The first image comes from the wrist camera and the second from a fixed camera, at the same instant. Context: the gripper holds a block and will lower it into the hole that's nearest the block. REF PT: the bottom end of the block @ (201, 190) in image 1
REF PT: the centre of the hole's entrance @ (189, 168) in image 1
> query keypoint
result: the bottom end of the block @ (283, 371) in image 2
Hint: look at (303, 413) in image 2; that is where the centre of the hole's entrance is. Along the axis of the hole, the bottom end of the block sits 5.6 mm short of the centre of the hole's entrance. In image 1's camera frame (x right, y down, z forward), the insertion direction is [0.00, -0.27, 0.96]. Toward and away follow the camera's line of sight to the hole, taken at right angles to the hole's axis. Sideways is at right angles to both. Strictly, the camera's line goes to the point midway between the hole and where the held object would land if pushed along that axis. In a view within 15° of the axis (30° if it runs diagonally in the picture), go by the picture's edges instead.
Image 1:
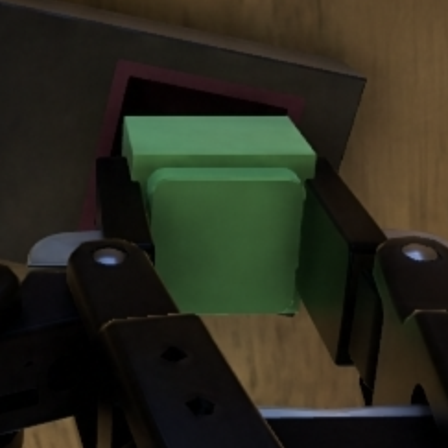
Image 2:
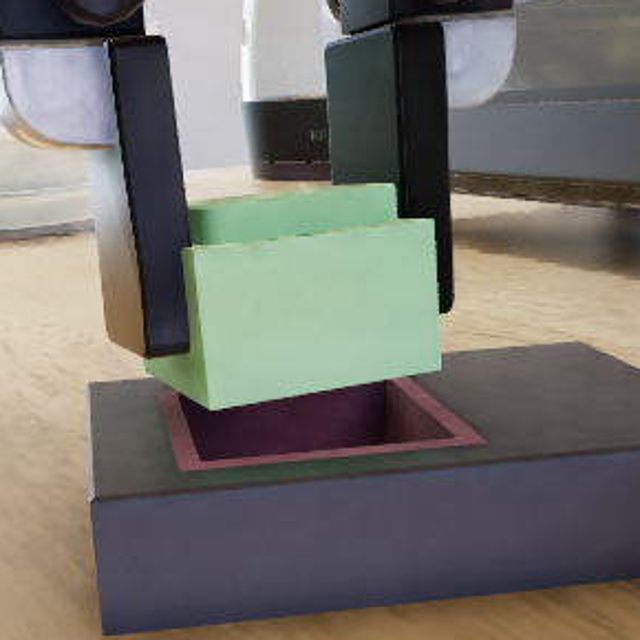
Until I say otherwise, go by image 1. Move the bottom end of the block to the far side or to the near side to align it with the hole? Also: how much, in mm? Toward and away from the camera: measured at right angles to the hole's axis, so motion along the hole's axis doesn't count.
3.2 mm to the near side

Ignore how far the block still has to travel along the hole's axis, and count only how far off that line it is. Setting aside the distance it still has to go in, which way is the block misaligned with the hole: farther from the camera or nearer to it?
Farther

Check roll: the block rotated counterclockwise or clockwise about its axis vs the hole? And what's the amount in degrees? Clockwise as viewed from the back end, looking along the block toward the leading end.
11 deg counterclockwise

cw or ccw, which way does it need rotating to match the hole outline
cw

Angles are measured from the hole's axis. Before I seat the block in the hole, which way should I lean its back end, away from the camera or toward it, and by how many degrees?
Toward the camera, by 4 degrees.

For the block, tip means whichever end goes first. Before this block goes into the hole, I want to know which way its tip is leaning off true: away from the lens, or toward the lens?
Toward the lens

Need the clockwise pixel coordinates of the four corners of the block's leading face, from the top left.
(123, 115), (288, 115), (274, 261), (118, 262)

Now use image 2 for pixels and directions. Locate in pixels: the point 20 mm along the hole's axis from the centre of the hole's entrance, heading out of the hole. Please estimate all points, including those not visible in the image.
(299, 268)

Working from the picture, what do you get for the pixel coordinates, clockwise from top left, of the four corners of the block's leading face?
(144, 372), (339, 341), (443, 370), (210, 411)

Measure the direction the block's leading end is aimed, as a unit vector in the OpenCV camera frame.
[0.10, 0.96, 0.26]

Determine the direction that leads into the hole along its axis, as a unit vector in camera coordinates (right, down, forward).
[0.06, 0.95, 0.32]

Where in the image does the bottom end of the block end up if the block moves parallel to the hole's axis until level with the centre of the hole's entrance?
(284, 410)

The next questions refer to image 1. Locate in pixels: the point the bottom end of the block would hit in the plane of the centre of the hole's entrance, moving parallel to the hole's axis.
(197, 181)
